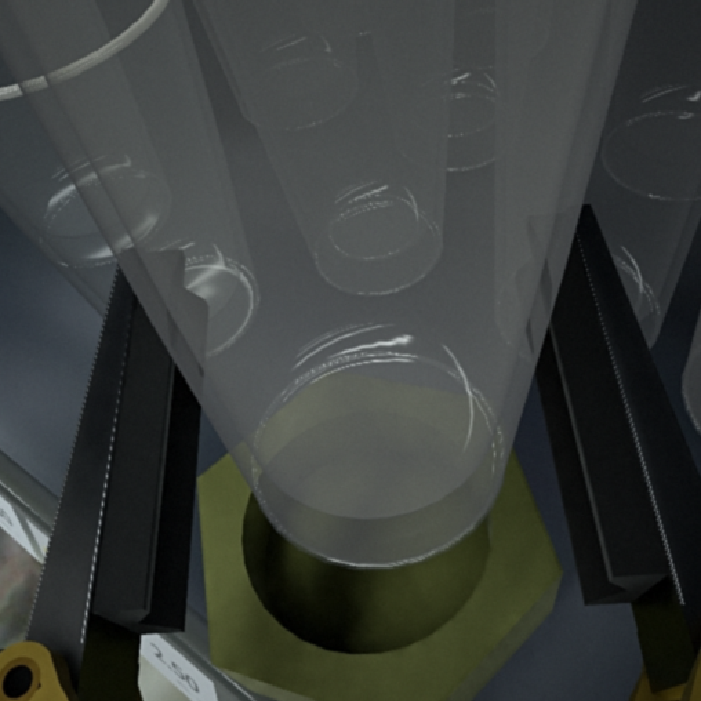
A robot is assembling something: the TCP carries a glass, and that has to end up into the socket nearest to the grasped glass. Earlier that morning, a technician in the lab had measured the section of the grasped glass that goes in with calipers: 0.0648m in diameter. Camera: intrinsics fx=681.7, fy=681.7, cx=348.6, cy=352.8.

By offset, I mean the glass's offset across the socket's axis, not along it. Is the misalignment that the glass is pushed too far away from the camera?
Yes
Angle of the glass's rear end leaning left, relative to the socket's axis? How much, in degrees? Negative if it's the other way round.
-5
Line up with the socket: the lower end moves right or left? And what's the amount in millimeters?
8.4 mm left
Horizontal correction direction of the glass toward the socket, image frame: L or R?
L
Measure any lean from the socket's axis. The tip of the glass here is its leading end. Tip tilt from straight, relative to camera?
4° toward the camera.
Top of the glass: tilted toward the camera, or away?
Away
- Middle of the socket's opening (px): (363, 520)
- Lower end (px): (376, 451)
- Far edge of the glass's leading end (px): (344, 360)
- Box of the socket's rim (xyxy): [242, 412, 491, 653]
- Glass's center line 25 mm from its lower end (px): (368, 389)
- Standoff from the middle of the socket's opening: 20.5 mm
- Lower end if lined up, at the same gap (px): (351, 487)
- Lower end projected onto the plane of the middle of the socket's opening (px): (386, 486)
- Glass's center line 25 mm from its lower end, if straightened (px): (361, 397)
